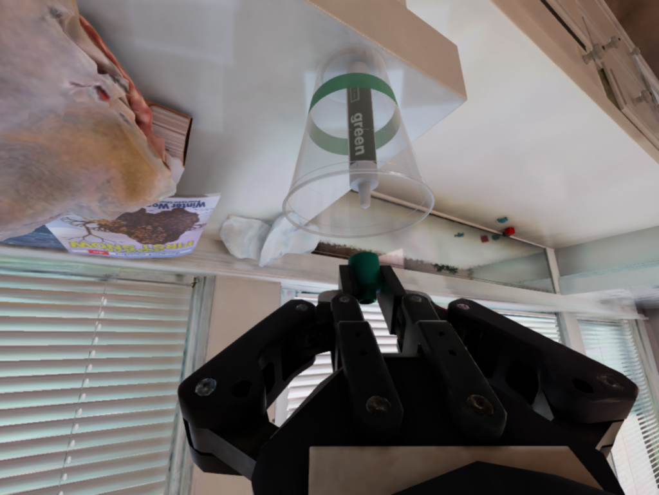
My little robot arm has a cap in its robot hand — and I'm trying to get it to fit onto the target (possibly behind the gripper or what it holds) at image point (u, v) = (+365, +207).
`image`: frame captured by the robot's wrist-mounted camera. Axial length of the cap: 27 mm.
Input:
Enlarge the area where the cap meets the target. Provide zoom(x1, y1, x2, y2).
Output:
zoom(300, 190, 430, 320)
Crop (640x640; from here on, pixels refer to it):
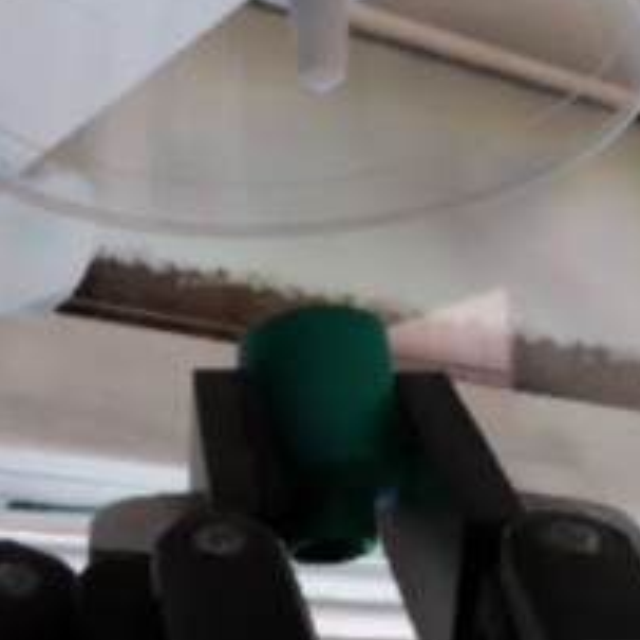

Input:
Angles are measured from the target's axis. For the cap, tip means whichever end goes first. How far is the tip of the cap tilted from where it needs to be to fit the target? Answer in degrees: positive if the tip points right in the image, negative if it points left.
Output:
-2°

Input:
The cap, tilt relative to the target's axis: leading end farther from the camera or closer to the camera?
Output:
Farther

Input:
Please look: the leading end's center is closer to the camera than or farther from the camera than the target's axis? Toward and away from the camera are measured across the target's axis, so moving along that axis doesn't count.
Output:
Farther

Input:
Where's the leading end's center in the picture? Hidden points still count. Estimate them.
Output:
(310, 336)

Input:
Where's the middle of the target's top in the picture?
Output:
(322, 87)

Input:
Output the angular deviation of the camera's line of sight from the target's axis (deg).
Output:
64°

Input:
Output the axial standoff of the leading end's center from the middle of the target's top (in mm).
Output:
29.7 mm

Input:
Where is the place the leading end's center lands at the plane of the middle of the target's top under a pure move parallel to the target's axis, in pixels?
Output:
(299, 112)
